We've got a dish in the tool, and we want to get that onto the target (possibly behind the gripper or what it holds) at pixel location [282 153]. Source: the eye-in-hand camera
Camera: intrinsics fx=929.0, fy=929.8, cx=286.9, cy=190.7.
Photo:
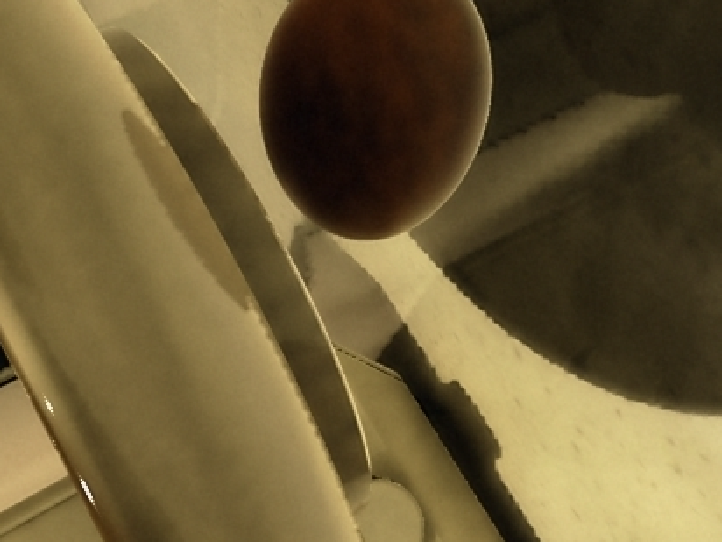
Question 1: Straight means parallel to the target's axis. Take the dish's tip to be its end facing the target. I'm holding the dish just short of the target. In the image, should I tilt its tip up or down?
Down
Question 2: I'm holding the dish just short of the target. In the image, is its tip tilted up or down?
Up
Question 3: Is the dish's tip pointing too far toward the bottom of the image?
No
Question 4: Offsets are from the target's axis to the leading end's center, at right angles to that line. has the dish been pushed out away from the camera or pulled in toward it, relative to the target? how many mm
pulled in toward the camera, 7 mm
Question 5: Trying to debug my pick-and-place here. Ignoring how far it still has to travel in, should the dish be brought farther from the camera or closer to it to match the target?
Farther
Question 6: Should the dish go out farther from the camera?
Yes
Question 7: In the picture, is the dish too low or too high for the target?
It's too low in the picture.
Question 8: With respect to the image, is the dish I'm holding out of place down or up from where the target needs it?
down
